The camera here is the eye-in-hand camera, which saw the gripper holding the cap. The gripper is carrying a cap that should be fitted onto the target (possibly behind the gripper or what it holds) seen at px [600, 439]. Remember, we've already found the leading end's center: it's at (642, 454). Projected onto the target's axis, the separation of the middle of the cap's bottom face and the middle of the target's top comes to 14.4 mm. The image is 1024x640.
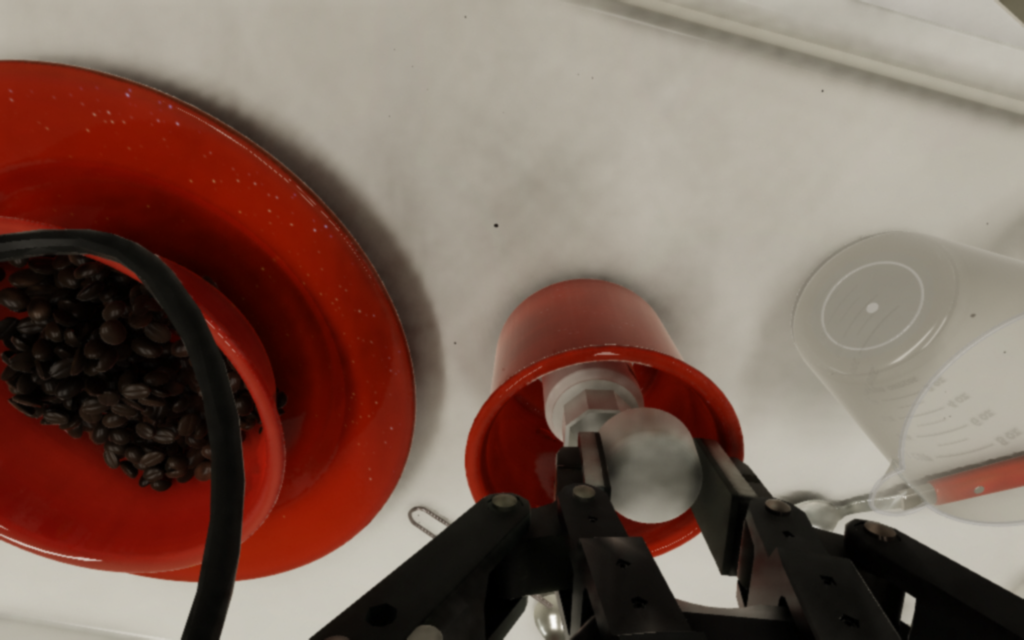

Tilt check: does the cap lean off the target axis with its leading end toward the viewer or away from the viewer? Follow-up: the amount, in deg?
11.0 degrees away

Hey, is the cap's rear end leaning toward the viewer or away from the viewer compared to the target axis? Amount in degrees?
11.0 degrees toward

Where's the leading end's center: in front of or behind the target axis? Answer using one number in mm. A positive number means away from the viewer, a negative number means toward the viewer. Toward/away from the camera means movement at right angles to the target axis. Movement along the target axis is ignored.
-2.3

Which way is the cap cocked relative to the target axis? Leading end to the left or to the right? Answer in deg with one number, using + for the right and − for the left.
+0.3
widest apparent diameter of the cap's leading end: 104 px
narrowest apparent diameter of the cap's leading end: 91 px
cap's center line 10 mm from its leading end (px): (648, 471)
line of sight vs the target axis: 38.8 degrees
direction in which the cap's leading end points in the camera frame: [0.09, -0.25, 0.96]
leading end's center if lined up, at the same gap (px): (606, 467)
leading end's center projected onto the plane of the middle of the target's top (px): (634, 426)
